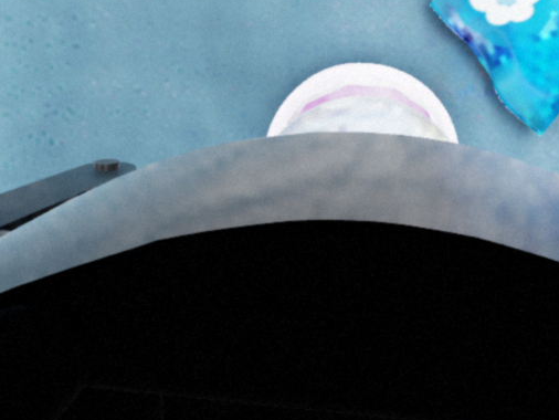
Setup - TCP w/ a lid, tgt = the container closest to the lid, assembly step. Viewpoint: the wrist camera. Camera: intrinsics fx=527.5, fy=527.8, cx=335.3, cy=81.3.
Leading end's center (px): (362,201)
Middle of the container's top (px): (363,172)
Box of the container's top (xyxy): [271, 80, 455, 262]
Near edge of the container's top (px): (336,83)
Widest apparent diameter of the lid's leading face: 214 px
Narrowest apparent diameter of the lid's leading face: 206 px
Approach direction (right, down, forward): [-0.03, -0.07, 1.00]
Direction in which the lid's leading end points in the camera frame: [0.06, -0.10, 0.99]
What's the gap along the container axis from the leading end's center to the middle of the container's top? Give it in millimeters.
Unclear from nearly end-on: about 0 to 14 mm. A side view would settle it.
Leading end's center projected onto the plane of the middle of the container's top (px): (361,198)
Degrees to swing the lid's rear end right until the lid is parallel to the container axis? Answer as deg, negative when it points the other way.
+6
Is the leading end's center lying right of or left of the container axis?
Left
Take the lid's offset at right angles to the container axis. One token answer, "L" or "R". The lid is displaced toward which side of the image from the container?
L
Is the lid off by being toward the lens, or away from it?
Away from the lens, 7.1 mm.
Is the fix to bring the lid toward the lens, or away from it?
Toward the lens, 7.1 mm.
